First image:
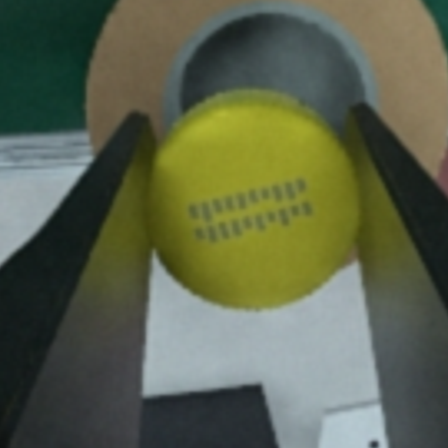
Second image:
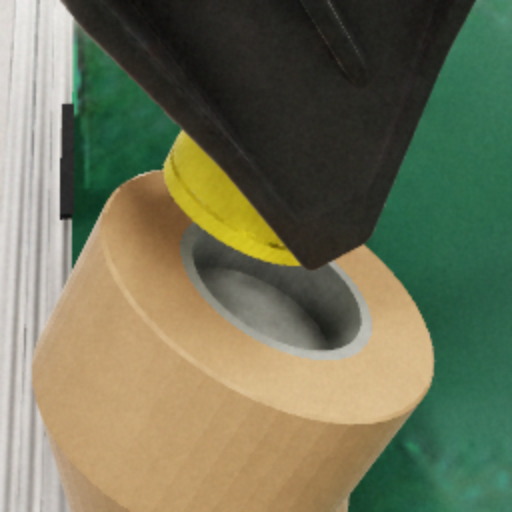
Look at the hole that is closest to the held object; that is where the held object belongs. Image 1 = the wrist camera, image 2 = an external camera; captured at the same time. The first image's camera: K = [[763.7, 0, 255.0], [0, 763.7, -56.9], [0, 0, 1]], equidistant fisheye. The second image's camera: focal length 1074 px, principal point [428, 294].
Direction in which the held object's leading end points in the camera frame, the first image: [-0.01, 0.11, 0.99]
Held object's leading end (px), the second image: [248, 205]
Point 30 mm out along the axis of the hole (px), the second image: [360, 154]
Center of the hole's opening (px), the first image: [271, 108]

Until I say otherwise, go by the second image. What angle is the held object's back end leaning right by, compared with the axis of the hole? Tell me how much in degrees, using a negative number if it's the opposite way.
0
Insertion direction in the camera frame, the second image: [-0.52, 0.72, 0.46]
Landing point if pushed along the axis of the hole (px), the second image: [221, 252]
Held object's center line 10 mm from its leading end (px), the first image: [251, 196]
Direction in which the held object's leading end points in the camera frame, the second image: [-0.52, 0.73, 0.44]
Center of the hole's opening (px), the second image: [279, 283]
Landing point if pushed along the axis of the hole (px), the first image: [250, 170]
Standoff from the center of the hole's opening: 0.0111 m

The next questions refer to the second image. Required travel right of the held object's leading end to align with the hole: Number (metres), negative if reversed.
0.0118

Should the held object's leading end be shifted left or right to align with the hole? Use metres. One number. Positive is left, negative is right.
-0.0118
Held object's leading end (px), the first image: [251, 183]
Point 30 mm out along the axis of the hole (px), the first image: [281, 133]

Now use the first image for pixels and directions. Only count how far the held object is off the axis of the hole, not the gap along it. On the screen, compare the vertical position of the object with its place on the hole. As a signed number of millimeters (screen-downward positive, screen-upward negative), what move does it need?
-11.2 mm

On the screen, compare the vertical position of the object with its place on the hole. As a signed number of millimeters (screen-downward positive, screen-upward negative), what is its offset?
+11.2 mm
